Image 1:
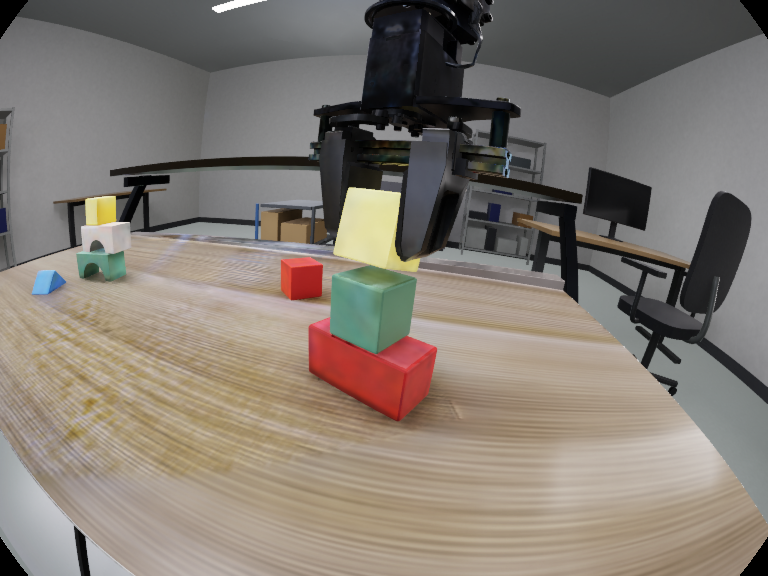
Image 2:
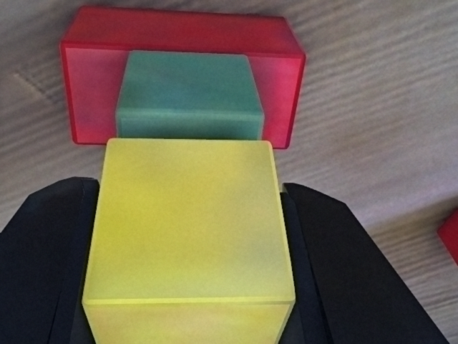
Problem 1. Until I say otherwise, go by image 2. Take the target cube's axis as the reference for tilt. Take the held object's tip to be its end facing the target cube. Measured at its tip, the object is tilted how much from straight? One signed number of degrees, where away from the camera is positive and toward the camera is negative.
-13°

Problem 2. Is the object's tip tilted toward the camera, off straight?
Yes.

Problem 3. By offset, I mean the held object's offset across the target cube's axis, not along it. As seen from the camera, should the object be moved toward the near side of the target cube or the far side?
far
